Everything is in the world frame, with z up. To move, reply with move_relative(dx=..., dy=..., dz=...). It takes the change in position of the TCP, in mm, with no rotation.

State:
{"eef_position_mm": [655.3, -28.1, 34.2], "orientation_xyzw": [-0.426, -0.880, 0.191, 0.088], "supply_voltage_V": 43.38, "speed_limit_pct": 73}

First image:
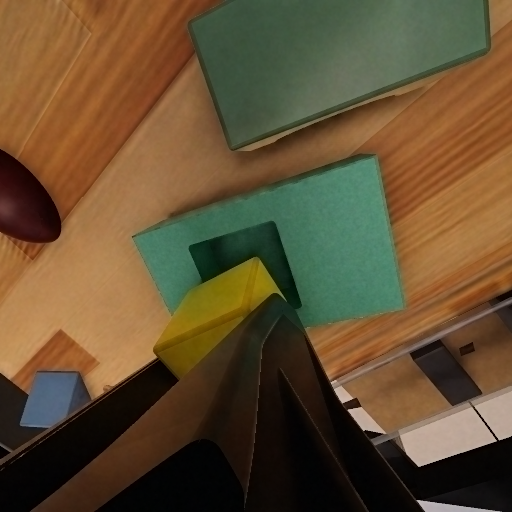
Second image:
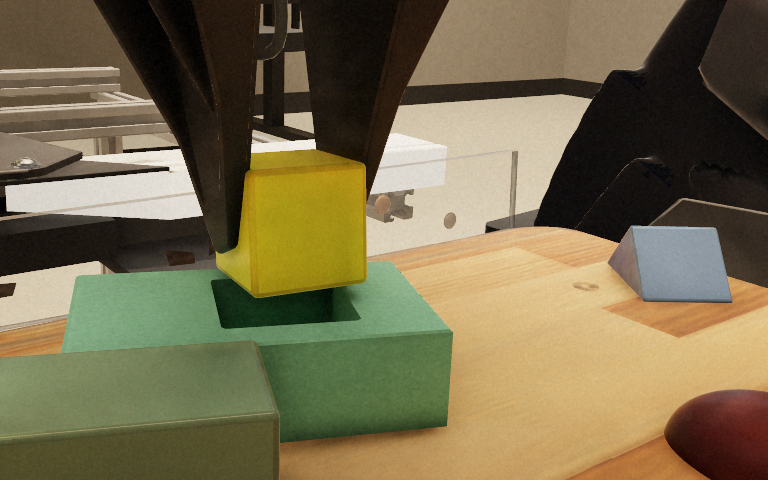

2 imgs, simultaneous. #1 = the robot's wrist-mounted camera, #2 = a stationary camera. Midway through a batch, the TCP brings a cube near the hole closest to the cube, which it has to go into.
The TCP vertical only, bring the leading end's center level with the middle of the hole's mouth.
move_relative(dx=0.0, dy=0.0, dz=-2.0)
